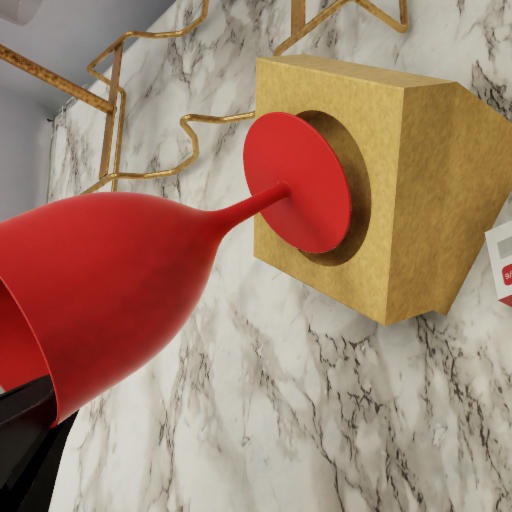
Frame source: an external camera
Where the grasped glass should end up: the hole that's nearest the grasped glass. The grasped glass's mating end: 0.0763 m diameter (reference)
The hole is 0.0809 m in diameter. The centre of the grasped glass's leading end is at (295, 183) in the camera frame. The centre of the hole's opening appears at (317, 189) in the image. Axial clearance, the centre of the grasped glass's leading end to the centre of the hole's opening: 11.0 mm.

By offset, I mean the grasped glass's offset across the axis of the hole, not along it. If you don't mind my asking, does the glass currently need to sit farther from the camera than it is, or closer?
closer

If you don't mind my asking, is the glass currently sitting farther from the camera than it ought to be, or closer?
farther

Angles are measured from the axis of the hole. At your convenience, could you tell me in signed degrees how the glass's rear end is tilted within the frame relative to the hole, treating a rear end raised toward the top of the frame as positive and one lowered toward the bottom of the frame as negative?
-13°

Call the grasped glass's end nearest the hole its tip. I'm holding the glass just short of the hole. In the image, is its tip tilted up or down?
Up

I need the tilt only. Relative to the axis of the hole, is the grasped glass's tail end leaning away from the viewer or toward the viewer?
Toward
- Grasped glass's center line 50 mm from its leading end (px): (221, 221)
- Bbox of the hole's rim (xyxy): [271, 110, 371, 266]
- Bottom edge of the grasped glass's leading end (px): (321, 252)
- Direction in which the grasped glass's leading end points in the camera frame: [0.73, -0.41, 0.55]
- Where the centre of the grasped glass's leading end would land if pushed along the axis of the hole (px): (312, 180)
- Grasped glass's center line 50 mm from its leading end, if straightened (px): (212, 199)
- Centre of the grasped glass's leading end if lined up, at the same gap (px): (300, 193)
